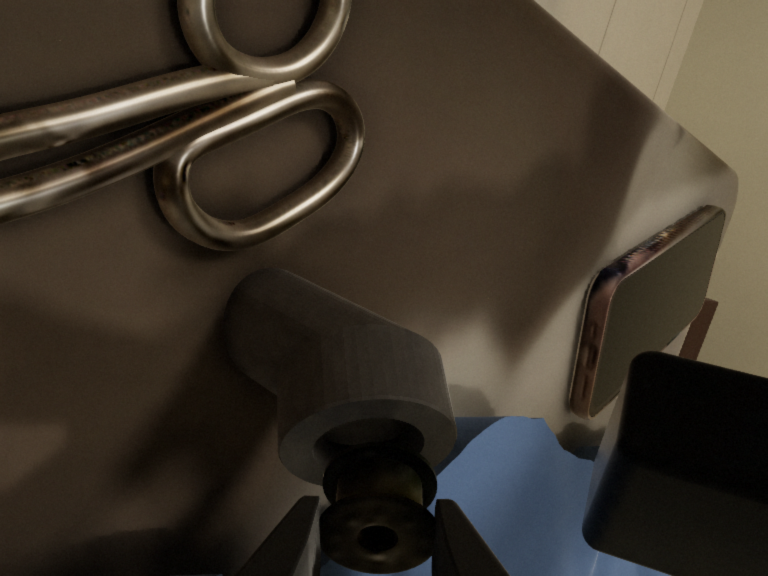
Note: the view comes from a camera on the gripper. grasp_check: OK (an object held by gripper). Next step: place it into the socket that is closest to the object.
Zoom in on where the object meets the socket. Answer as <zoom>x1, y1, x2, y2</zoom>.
<zoom>190, 290, 470, 570</zoom>
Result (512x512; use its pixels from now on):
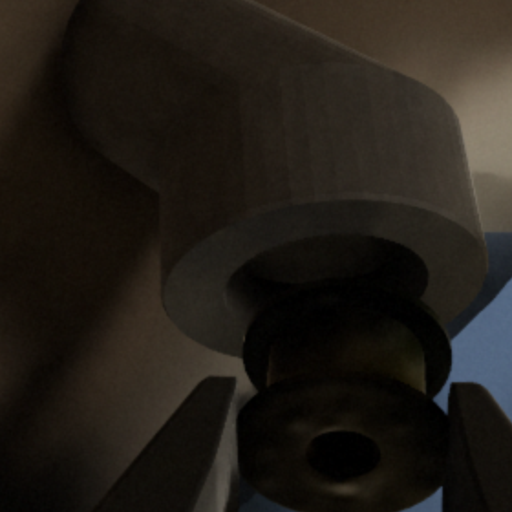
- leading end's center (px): [347, 351]
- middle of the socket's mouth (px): [327, 289]
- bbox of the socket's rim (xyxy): [223, 234, 428, 338]
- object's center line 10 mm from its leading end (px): [343, 438]
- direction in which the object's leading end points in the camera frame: [0.03, -0.55, 0.83]
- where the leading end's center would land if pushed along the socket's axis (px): [335, 252]
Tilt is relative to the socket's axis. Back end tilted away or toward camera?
toward
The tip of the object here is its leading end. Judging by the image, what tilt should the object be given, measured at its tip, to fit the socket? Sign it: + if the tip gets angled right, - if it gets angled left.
-7°
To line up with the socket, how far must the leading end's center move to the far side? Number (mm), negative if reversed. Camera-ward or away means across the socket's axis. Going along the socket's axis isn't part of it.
7.5
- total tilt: 16°
